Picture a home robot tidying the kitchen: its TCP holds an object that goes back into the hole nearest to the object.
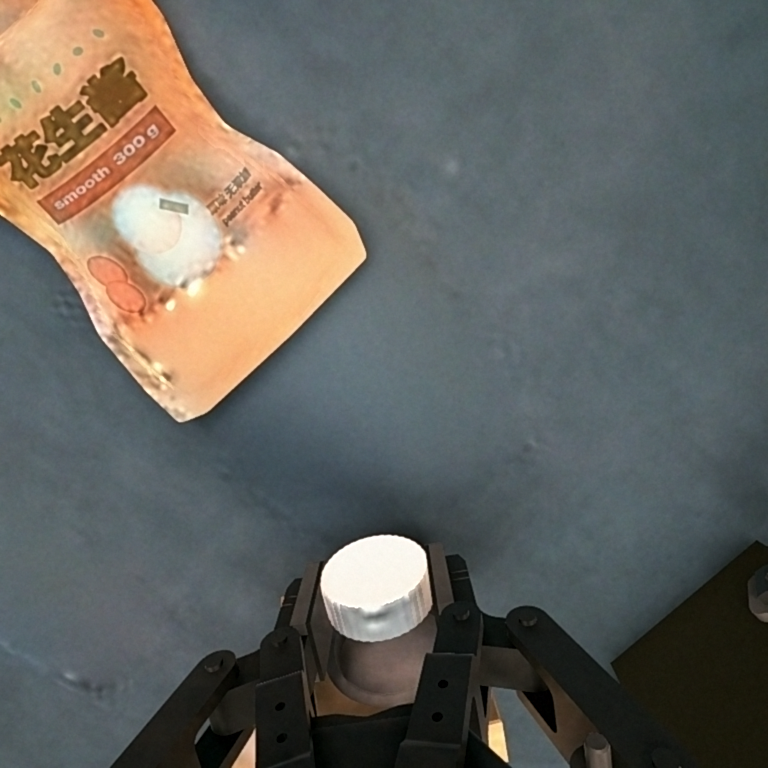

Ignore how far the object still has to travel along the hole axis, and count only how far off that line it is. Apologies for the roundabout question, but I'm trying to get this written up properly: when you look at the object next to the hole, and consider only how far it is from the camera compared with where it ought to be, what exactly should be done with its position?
Move it closer to the camera
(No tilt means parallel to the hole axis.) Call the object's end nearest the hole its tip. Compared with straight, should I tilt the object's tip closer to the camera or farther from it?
Farther from the camera.
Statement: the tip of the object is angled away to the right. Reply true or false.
false
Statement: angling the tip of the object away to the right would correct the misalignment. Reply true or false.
true
